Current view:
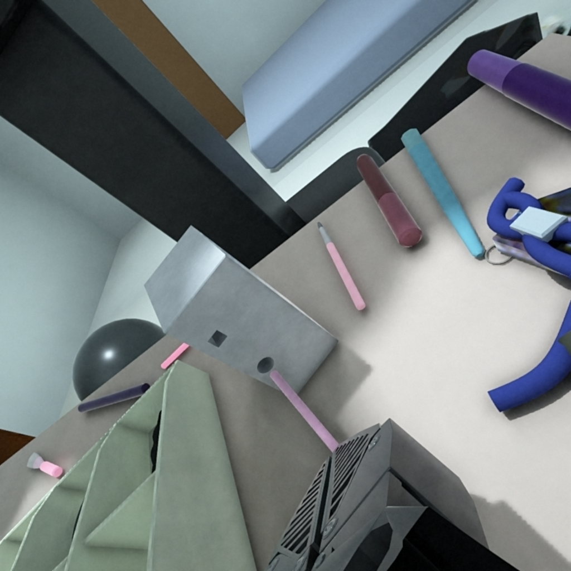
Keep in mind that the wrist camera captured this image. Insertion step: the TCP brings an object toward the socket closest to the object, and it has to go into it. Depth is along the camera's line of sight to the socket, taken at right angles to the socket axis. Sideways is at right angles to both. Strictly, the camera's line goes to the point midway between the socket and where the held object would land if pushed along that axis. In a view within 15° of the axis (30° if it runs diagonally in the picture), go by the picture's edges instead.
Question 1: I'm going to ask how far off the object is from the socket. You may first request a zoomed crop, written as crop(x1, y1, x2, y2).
crop(230, 330, 330, 430)
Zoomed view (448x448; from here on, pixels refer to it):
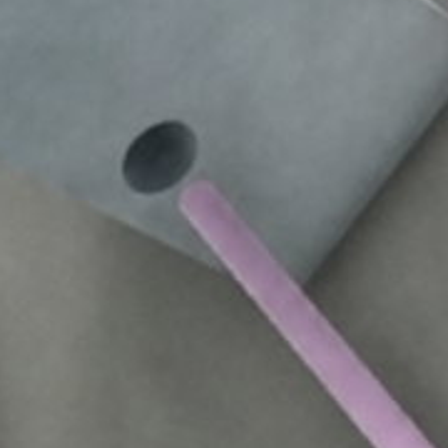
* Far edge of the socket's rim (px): [179, 181]
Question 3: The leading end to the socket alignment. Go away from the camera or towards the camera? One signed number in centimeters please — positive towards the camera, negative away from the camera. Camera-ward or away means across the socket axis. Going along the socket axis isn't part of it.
0.1
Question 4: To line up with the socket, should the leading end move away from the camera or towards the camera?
Towards
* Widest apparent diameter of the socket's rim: 86 px
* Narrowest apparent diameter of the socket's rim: 61 px
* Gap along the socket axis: 0.7 cm
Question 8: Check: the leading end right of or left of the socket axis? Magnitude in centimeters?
0.0 cm
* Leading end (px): [190, 190]
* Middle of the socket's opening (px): [160, 157]
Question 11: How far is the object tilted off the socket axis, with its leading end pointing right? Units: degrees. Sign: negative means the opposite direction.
-1
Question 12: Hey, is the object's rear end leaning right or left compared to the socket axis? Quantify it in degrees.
Right, 1 degree
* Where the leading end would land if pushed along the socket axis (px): [165, 159]
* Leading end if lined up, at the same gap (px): [185, 189]
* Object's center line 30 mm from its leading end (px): [354, 387]
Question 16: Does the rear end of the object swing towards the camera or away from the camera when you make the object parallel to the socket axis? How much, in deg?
Towards, 17 degrees
